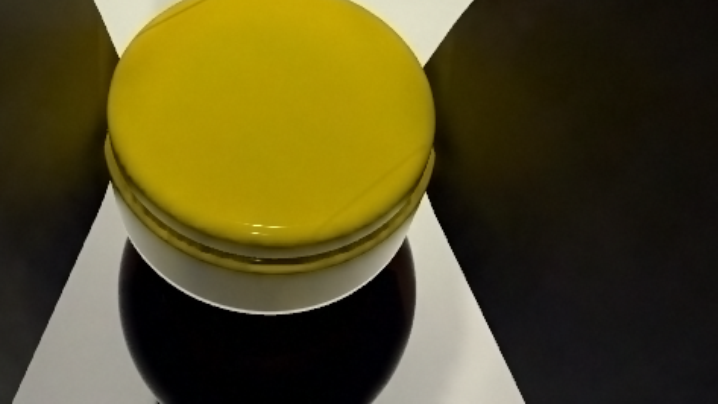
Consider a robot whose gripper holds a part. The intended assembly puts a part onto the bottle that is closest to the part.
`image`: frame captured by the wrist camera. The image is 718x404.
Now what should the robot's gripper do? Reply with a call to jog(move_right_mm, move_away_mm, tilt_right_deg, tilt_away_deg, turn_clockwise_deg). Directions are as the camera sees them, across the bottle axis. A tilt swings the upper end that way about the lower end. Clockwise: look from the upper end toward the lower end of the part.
jog(0.0, -5.3, -3, -14, 0)
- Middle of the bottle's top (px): (267, 225)
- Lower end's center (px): (267, 163)
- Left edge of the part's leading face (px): (115, 160)
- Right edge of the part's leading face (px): (415, 166)
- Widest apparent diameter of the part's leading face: 304 px
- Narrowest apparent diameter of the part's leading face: 261 px
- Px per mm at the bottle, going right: 7.2
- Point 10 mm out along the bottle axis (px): (267, 202)
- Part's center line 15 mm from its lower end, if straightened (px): (266, 115)
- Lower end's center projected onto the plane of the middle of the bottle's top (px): (267, 187)
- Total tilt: 14°
